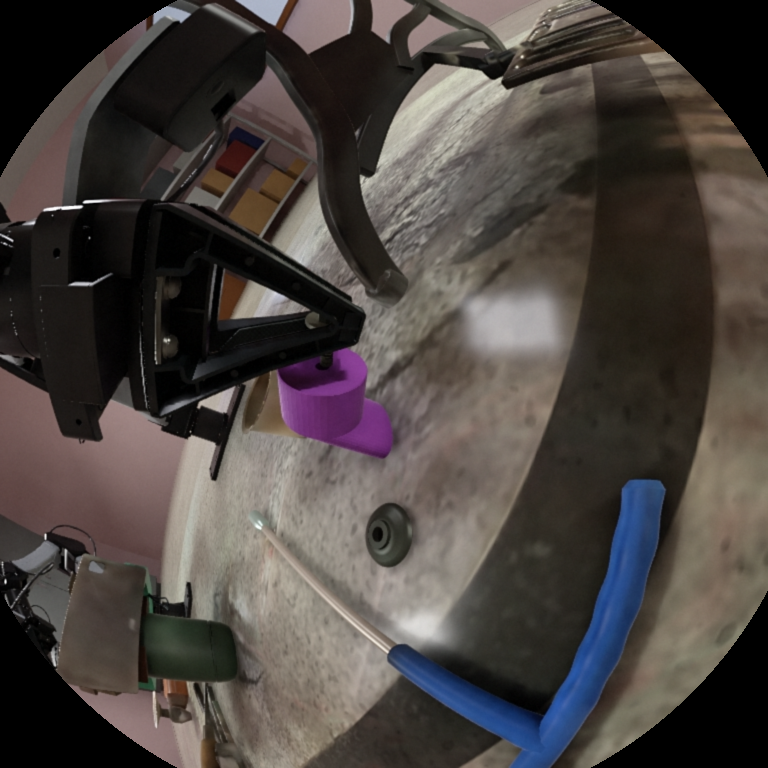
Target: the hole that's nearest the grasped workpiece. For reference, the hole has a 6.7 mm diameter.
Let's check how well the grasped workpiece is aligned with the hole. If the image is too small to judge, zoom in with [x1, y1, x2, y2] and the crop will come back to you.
[280, 290, 380, 390]
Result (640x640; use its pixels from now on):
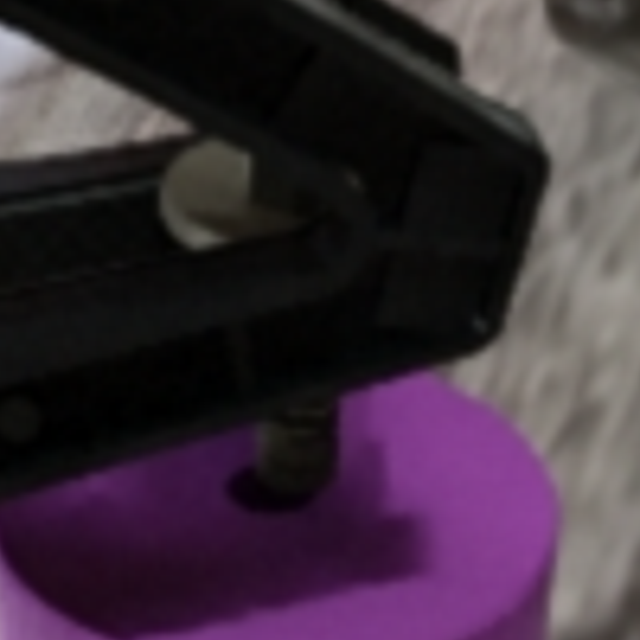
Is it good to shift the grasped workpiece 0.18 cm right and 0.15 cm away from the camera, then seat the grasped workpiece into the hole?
No. That move goes the wrong way. Shift the grasped workpiece 0.18 cm left and 0.15 cm away from the camera. Then push it straight in.
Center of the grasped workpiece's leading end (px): x=296, y=479
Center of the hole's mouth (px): x=271, y=488
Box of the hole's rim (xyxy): [224, 462, 318, 515]
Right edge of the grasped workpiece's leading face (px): x=338, y=480
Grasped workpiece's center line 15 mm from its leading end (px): x=306, y=291
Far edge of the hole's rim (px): x=272, y=462
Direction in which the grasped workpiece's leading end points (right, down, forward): [-0.15, 0.80, 0.59]
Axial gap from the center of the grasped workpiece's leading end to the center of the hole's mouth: 0.18 cm
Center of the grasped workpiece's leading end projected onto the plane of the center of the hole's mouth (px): x=296, y=500
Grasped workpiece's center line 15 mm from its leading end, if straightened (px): x=302, y=290
